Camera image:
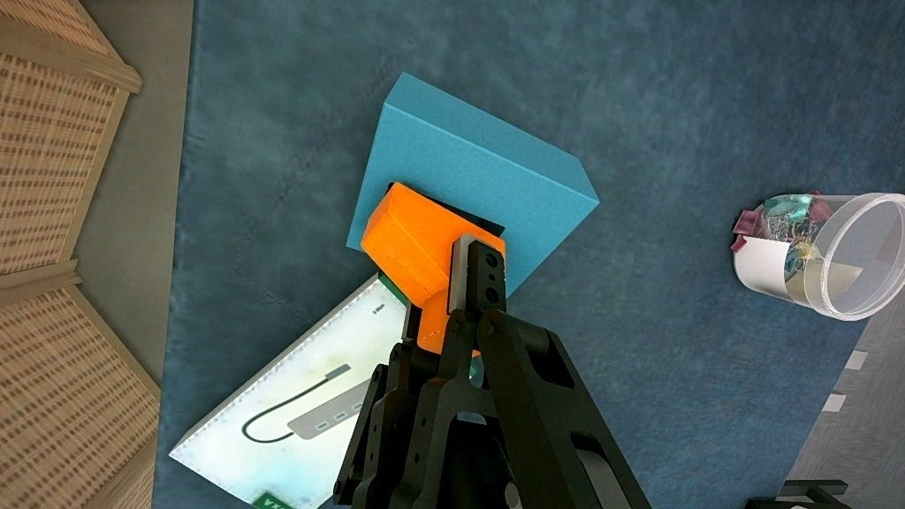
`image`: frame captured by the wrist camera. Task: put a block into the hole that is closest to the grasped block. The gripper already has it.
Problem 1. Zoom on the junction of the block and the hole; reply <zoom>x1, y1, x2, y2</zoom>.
<zoom>280, 90, 610, 420</zoom>
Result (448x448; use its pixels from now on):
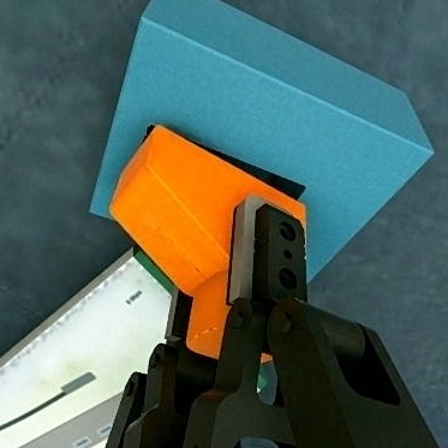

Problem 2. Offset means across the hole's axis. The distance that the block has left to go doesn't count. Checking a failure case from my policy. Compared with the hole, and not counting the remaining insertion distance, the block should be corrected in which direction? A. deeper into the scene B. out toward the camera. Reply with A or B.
A

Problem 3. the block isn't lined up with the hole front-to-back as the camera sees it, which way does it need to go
back, away from the camera

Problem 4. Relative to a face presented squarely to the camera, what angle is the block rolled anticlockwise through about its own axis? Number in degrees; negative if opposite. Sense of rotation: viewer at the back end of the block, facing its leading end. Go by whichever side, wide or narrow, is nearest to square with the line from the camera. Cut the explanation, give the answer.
-26

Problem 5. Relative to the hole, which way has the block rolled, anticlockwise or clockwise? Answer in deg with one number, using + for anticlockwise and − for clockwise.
-11

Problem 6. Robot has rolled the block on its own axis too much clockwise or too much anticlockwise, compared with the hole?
clockwise
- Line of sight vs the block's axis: 50°
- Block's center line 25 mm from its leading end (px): (206, 245)

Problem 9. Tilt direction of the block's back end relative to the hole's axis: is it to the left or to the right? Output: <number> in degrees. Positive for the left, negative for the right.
1
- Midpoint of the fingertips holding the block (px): (234, 247)

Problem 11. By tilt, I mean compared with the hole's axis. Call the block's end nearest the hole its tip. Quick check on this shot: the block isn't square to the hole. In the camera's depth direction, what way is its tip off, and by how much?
Toward the camera, 9°

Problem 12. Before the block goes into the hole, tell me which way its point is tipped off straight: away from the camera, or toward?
Toward
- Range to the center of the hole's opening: 16.9 cm
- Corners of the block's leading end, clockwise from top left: (157, 122), (306, 205), (257, 239), (120, 173)
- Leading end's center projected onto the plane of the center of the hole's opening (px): (217, 173)
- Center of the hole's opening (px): (215, 187)
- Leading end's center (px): (215, 190)
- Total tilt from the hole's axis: 9°
